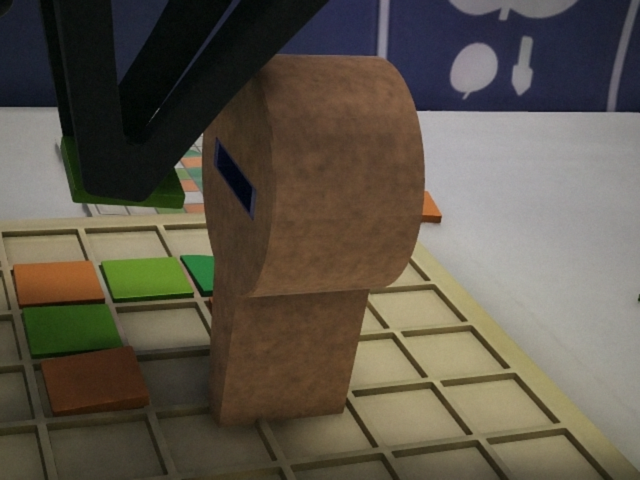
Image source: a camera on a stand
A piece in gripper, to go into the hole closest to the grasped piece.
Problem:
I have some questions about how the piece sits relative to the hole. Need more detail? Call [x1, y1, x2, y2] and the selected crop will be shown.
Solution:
[0, 0, 320, 320]
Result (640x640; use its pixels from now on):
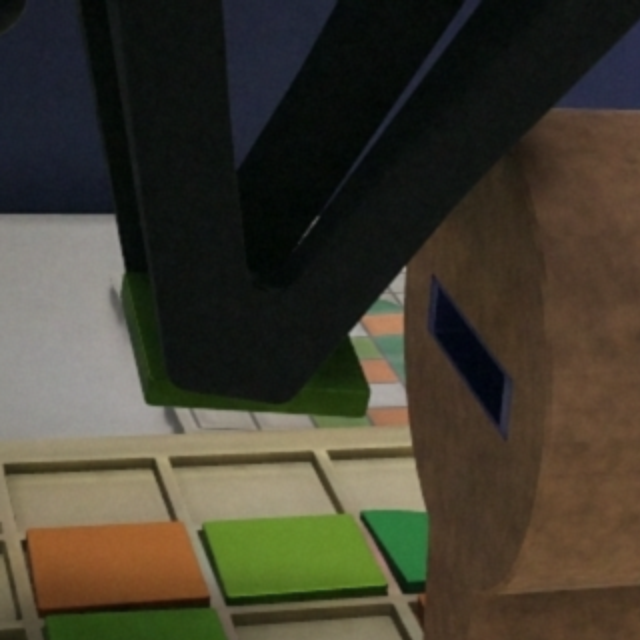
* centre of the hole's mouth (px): x=467, y=353
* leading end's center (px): x=348, y=350
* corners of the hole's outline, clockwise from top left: x=438, y=285, x=504, y=376, x=499, y=427, x=433, y=333
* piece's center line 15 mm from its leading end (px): x=227, y=340
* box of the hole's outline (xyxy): [433, 285, 504, 427]
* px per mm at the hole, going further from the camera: 2.4
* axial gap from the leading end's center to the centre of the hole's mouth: 14.5 mm
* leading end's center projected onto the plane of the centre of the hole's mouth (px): x=460, y=347

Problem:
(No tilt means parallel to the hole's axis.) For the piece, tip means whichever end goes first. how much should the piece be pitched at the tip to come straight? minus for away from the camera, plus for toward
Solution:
+2°

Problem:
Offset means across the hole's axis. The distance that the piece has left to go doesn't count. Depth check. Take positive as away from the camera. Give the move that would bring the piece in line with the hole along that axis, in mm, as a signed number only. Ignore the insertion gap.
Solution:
-2.8

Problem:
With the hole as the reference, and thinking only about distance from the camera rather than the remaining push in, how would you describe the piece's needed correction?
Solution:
Closer to the camera

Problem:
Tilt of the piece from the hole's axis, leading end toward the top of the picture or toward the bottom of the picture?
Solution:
down

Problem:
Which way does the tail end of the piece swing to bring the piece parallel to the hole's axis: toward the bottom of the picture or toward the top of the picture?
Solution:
down

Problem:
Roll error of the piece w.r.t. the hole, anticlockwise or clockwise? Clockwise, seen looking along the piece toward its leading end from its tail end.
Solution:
clockwise
